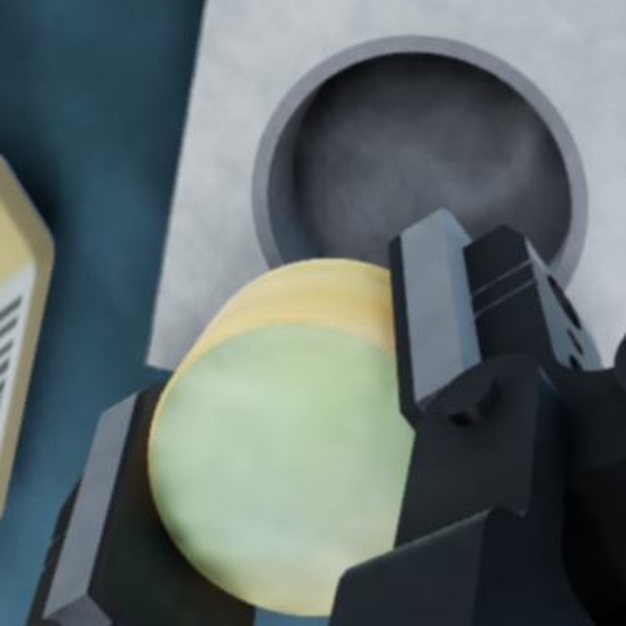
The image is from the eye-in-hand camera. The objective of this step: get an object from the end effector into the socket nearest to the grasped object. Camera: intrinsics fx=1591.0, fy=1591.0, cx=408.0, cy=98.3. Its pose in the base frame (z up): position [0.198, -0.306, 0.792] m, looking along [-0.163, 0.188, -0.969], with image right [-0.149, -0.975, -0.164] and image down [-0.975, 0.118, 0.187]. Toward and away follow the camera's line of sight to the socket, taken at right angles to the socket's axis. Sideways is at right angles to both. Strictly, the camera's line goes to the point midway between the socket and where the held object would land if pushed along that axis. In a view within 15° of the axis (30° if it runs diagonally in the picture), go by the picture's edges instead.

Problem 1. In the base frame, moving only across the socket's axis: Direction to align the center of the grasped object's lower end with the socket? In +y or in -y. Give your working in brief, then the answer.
Move right ≈ -3.2 mm, along [-0.62, -0.79, 0.00]
Move away from the camera ≈ -20.9 mm, along [-0.79, 0.62, 0.00]
y: -3.2 × -0.79 + -20.9 × 0.62 = -10.4 mm
Answer: -y

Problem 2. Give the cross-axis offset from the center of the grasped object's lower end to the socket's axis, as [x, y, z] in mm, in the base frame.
[18.4, -10.4, 0.0]

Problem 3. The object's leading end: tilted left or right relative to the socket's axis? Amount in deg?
left, 3°

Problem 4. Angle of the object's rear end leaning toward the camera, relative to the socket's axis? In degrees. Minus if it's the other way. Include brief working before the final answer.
Leading end at (335,397)
20 mm back along its center line: (305,470)
If it were straight, that would be at (293,472)
The difference has a component of 7.8 px toward the camera
At about 9.26 px/mm, that's 7.8 / 9.26 = 0.8 mm
Its rear end leans asin(0.8 / 20) = 2° that way, so its leading end points away from the camera
Answer: +2

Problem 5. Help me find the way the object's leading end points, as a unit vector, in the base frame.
[0.00, 0.06, -1.00]

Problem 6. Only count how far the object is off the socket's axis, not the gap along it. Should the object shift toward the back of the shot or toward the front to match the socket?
Toward the front

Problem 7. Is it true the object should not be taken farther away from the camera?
Yes
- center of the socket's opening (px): (416,203)
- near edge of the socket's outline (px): (493,73)
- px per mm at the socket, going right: 8.8
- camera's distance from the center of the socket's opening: 18.1 cm
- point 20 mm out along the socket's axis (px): (385,253)
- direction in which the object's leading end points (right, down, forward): [0.10, -0.18, 0.98]
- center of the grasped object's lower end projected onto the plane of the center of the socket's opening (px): (353,365)
